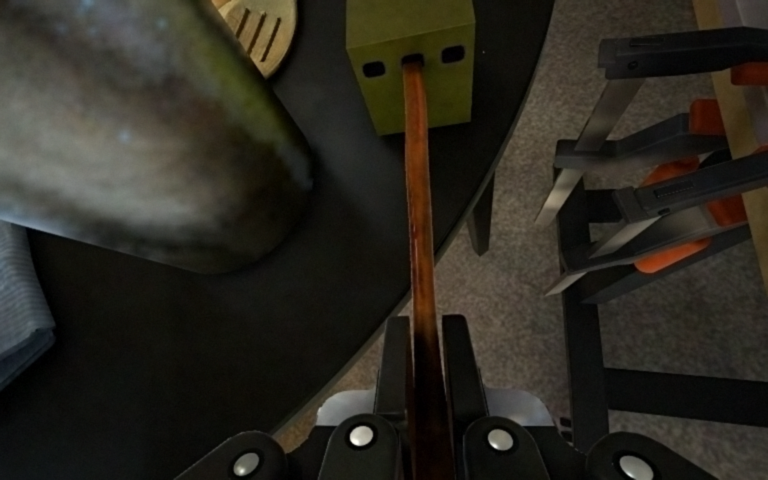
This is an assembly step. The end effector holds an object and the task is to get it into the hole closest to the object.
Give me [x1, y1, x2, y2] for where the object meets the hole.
[360, 40, 460, 140]
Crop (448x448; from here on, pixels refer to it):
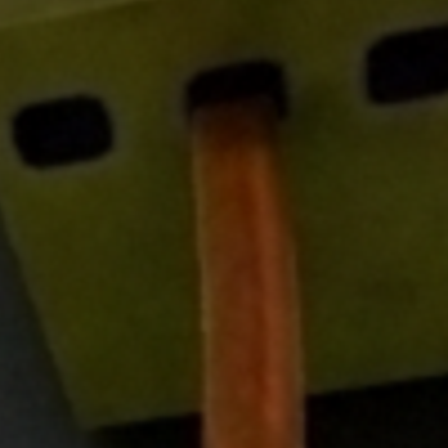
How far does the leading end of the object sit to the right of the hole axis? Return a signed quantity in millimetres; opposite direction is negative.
0
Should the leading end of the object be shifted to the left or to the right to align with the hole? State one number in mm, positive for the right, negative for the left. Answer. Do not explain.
0
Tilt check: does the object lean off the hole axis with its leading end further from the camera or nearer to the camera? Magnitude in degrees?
further, 7.5 degrees
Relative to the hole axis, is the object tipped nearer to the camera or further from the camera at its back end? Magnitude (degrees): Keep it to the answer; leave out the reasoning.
nearer, 7.5 degrees
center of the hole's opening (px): [235, 99]
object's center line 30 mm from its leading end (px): [245, 314]
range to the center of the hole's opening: 18.9 cm
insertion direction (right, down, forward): [-0.03, -0.94, 0.34]
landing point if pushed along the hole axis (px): [234, 115]
